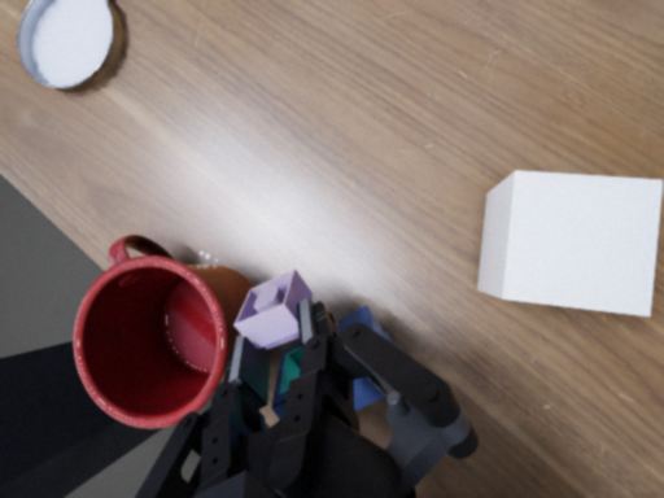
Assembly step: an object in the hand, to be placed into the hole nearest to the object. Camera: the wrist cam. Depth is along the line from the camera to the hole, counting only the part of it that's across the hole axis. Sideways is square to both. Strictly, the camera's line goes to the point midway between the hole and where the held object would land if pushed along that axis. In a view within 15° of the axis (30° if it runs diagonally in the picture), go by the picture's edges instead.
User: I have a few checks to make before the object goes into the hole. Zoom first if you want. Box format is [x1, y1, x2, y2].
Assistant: [260, 270, 430, 440]
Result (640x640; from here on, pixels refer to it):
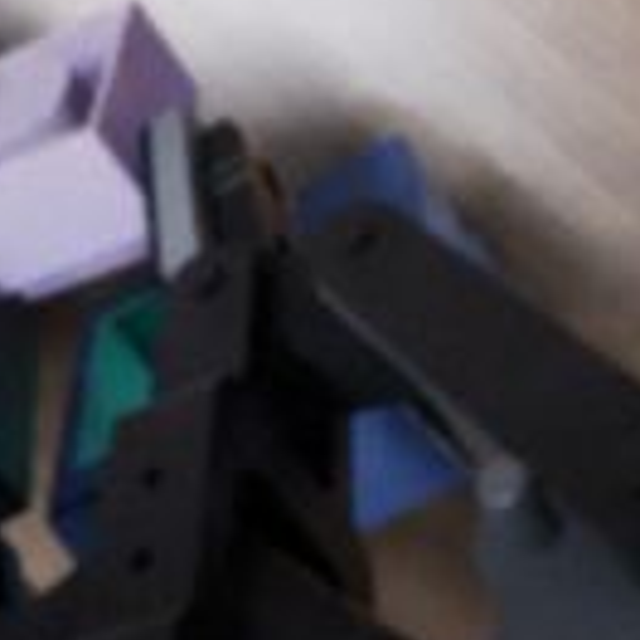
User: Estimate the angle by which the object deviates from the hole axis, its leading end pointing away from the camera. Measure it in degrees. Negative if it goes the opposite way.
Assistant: 7
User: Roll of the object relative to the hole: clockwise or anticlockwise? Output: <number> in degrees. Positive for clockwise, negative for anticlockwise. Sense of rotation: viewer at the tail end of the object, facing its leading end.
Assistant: 12
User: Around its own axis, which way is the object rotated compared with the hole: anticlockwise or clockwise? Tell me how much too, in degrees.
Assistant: Clockwise, 12 deg
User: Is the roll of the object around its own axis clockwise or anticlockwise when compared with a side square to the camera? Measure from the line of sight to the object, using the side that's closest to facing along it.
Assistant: Clockwise
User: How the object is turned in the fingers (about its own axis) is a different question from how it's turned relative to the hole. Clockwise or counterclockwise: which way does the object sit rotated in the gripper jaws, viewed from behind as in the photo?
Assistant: Clockwise
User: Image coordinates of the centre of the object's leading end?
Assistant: (113,214)
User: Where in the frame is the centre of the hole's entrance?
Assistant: (192,331)
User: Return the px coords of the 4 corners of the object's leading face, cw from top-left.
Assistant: (59,185), (200,127), (175,247), (20,307)
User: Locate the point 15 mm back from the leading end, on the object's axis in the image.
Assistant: (57,142)
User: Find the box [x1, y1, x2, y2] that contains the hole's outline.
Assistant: [93, 229, 287, 447]
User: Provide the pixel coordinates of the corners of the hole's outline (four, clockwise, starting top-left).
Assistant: (111,320), (280,229), (287,345), (93,447)
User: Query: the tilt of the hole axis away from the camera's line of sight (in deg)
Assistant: 63 deg
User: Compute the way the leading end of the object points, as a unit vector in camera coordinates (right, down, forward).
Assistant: [0.50, 0.77, 0.40]
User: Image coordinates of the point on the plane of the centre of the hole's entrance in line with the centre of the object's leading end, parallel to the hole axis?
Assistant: (194,330)
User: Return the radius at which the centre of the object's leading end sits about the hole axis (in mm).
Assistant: 0.3 mm
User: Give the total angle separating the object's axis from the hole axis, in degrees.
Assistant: 8 deg
